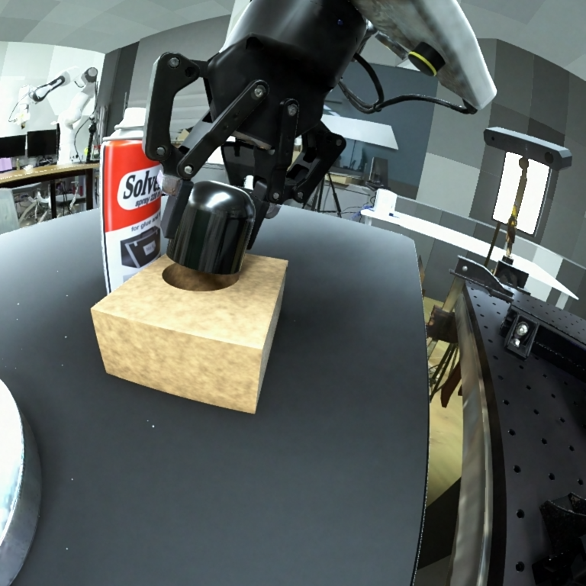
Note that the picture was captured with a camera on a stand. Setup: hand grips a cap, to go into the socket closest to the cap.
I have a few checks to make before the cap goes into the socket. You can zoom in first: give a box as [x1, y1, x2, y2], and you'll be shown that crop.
[150, 140, 350, 340]
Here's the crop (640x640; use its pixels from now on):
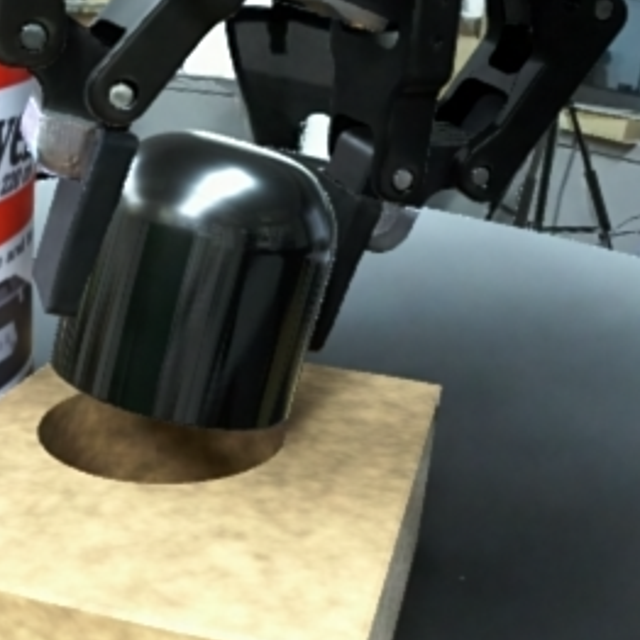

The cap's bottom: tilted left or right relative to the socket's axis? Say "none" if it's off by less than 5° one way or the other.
left

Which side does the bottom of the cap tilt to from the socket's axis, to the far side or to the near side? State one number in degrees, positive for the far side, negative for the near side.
-4

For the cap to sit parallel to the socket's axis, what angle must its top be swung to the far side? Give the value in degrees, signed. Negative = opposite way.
-4

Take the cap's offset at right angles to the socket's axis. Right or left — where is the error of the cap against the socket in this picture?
Right

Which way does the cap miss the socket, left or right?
right

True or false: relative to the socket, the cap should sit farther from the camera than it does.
True

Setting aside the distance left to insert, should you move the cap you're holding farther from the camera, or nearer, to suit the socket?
Farther

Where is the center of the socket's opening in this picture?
(161, 427)

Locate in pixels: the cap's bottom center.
(170, 382)

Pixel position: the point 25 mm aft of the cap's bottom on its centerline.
(200, 269)

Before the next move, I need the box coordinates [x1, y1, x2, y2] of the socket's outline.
[37, 382, 285, 484]

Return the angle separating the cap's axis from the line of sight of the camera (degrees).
74°

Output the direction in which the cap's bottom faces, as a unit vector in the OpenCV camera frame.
[-0.32, 0.90, 0.30]

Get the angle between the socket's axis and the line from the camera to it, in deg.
66°

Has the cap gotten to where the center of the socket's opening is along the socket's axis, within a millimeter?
no

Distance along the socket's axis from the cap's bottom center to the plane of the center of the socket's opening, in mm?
11.5 mm

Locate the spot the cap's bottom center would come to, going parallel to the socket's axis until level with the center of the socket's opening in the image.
(168, 432)

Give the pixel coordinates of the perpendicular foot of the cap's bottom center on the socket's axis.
(162, 377)
